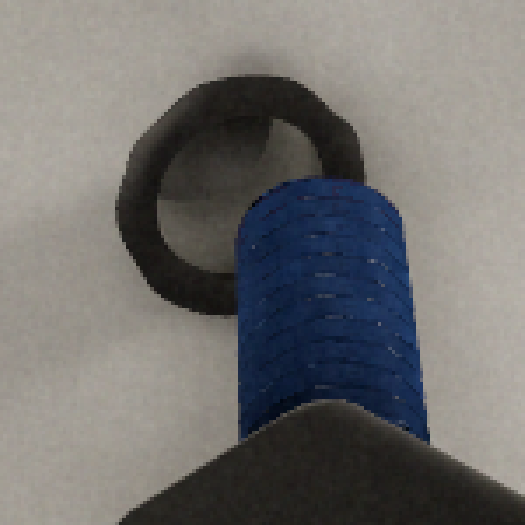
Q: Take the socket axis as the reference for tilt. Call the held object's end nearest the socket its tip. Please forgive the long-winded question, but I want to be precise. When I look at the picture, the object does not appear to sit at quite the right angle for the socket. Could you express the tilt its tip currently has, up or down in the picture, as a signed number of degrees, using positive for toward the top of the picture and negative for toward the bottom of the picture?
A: +16°
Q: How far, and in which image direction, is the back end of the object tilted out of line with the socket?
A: 14° to the left
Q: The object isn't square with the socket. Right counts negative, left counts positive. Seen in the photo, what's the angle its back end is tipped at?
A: 14°
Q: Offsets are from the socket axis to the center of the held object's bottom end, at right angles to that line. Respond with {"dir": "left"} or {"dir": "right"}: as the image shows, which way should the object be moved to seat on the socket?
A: {"dir": "left"}
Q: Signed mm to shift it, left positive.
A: 2.7 mm
